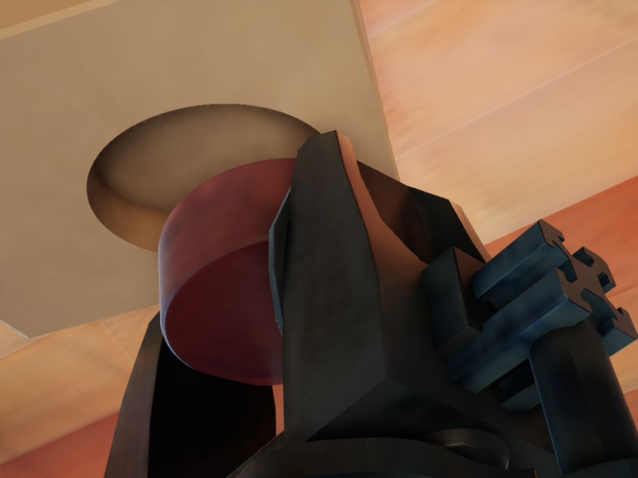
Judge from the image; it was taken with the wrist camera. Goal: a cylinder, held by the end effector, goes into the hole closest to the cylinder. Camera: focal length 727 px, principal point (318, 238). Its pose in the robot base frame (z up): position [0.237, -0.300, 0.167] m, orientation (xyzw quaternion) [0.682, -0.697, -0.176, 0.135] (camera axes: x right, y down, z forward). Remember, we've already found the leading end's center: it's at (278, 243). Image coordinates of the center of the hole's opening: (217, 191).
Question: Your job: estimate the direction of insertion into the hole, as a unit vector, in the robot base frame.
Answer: [0.53, 0.18, -0.83]
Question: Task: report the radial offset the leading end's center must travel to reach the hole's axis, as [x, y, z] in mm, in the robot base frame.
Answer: [5.1, 8.5, 5.2]
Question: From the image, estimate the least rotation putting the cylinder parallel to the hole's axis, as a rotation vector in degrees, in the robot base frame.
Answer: [0, -9, -2]
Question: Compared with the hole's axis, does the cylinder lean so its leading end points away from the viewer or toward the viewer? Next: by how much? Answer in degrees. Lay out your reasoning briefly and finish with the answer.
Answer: Leading end at (278, 243)
10 mm back along its center line: (286, 288)
If it were straight, that would be at (285, 293)
The difference has a component of 4.6 px toward the viewer
At about 2.88 px/mm, that's 4.6 / 2.88 = 1.6 mm
Its rear end leans asin(1.6 / 10) = 9° that way, so its leading end points away from the viewer
=> Away, 9 degrees
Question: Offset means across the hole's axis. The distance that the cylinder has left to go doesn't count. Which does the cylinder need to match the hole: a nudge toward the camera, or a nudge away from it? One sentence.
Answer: It needs a nudge toward the camera.
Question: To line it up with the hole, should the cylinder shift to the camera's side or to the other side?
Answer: the camera's side
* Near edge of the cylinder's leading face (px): (270, 155)
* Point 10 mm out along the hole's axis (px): (222, 240)
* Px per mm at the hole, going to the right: 5.9
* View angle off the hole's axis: 53 degrees
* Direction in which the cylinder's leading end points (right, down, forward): [-0.17, -0.74, 0.66]
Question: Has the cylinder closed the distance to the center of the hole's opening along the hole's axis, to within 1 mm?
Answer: No
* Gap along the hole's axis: 7.8 mm
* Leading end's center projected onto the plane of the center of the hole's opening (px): (272, 206)
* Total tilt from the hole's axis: 9 degrees
